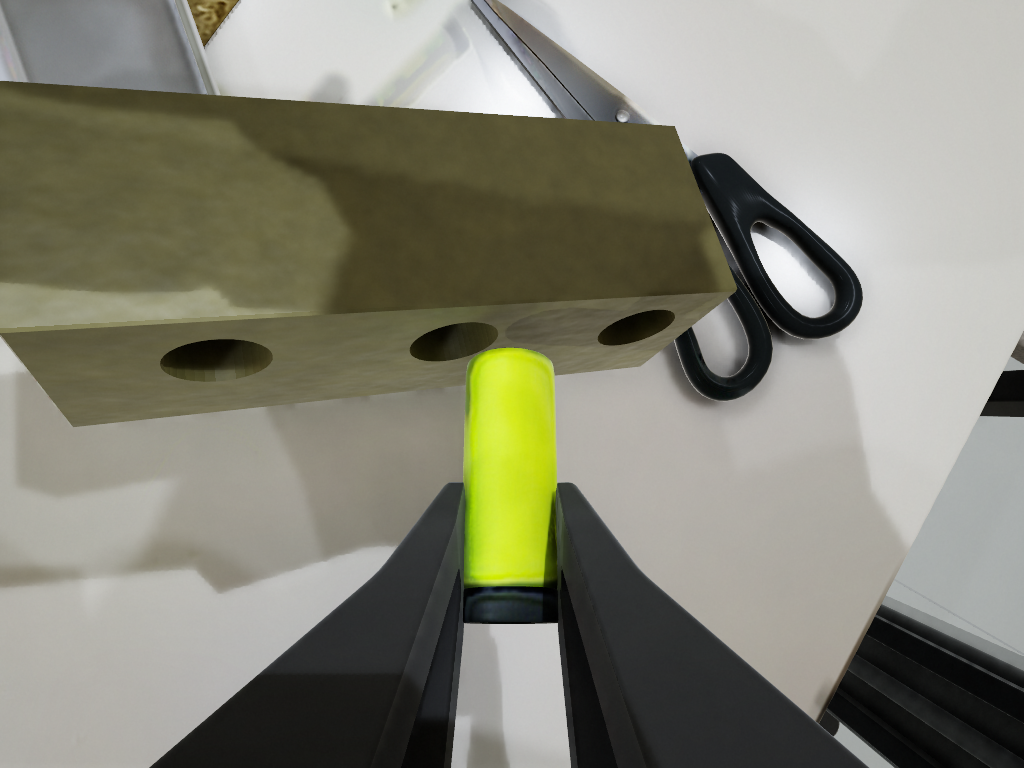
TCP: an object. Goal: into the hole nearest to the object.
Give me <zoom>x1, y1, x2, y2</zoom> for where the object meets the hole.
<zoom>250, 178, 840, 768</zoom>
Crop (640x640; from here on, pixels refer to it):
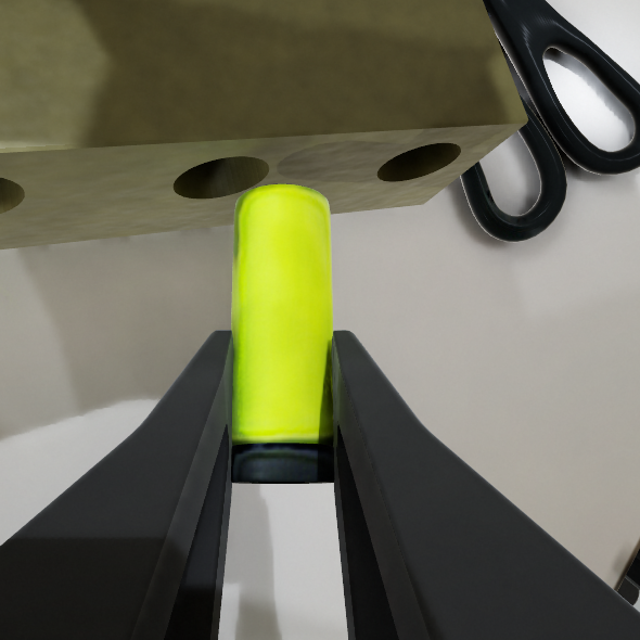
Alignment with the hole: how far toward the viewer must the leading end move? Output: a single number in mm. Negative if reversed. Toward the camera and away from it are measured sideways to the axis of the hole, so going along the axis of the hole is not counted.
-4.1
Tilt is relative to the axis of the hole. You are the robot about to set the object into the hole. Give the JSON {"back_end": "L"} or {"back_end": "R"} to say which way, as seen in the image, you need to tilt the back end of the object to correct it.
{"back_end": "R"}
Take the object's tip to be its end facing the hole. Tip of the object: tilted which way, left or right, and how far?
13.3° to the right
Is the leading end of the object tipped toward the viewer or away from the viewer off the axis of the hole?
away
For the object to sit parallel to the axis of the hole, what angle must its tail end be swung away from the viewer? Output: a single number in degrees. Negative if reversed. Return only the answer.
3.4
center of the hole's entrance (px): (221, 178)
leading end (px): (282, 200)
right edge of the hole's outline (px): (269, 167)
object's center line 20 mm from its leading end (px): (282, 308)
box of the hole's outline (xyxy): [173, 156, 269, 199]
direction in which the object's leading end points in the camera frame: [0.00, -0.93, 0.36]
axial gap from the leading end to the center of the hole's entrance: 8.6 mm
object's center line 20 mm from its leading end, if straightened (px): (309, 306)
